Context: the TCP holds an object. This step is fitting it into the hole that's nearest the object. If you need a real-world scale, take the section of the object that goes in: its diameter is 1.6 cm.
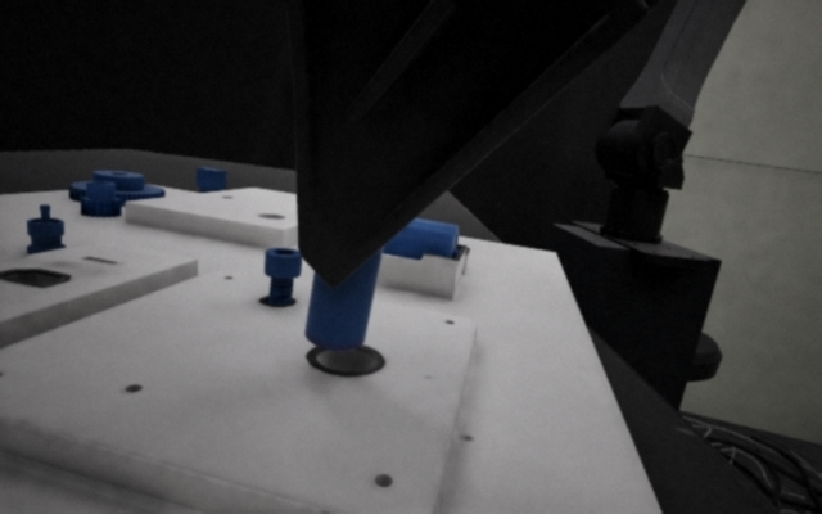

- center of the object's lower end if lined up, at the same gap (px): [349, 327]
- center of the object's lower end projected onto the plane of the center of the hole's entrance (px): [331, 368]
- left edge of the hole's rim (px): [316, 355]
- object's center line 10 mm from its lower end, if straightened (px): [338, 301]
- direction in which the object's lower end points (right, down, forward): [-0.20, 0.94, 0.29]
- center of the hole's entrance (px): [346, 357]
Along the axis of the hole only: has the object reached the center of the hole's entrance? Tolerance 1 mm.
no
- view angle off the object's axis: 62°
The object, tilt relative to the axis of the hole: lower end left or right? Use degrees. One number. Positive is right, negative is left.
-4
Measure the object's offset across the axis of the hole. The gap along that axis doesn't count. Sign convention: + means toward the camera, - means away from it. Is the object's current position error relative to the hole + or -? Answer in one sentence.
The error is +.
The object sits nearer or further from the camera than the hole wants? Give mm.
Nearer, 7.2 mm.
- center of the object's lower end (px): [334, 336]
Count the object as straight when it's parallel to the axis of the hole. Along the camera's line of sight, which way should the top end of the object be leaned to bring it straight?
Away from the camera
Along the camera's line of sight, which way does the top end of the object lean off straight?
Toward the camera
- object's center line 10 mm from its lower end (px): [340, 302]
